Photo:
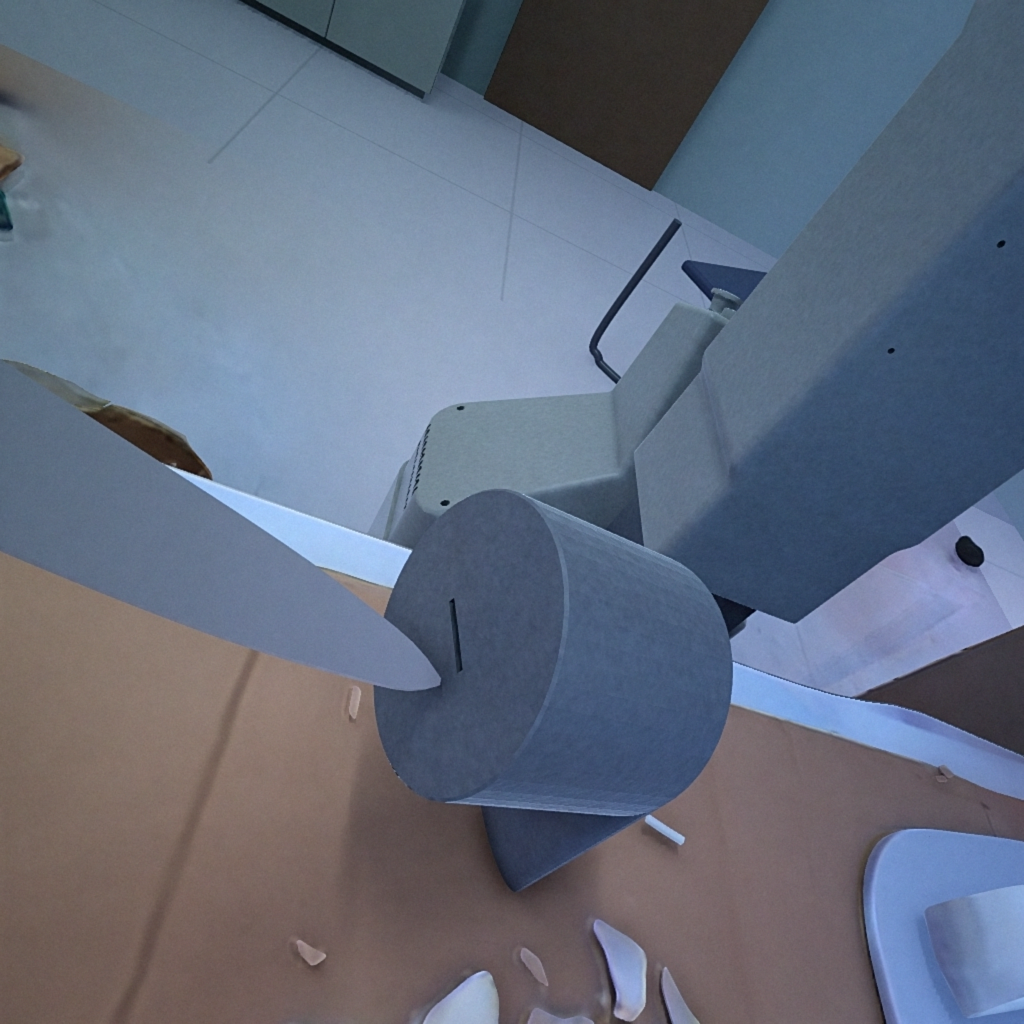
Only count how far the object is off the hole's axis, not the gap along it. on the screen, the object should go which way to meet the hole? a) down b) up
b
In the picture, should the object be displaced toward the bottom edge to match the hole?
No
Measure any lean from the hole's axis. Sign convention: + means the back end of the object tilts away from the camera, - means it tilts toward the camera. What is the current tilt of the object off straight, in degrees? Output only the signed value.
-18
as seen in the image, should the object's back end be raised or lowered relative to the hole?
it should be lowered.
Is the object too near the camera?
No
